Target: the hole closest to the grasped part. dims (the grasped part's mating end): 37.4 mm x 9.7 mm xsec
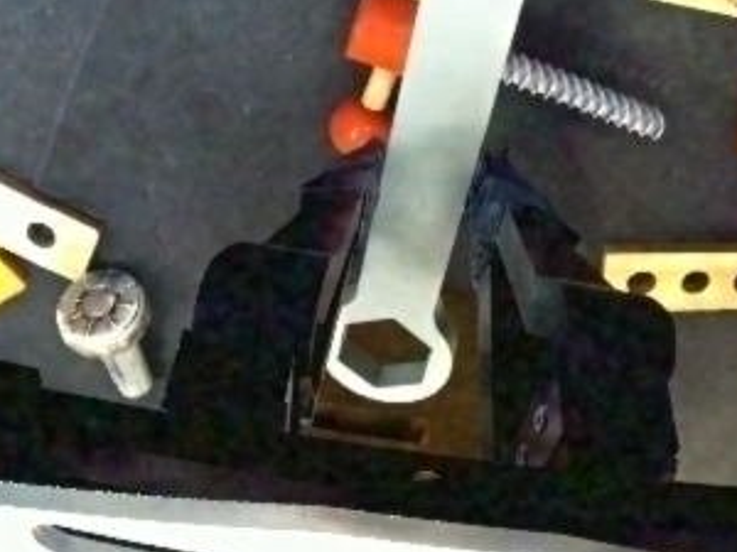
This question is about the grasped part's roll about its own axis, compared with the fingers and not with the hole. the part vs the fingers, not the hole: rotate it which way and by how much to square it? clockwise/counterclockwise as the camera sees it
counterclockwise, 8.5°

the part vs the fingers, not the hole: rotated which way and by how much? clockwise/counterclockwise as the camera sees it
clockwise, 8.5°

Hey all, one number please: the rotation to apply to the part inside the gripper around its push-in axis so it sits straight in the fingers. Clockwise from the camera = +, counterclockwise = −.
-8.5°

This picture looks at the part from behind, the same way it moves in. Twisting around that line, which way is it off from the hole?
Clockwise.

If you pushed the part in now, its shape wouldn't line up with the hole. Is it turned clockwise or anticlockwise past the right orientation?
It's turned clockwise past it.

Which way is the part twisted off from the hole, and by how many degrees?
Clockwise, 9.5°

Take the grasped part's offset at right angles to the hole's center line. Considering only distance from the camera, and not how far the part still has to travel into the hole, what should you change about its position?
Move it farther from the camera

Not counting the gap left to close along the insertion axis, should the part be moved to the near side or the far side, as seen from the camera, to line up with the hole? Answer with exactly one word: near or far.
far
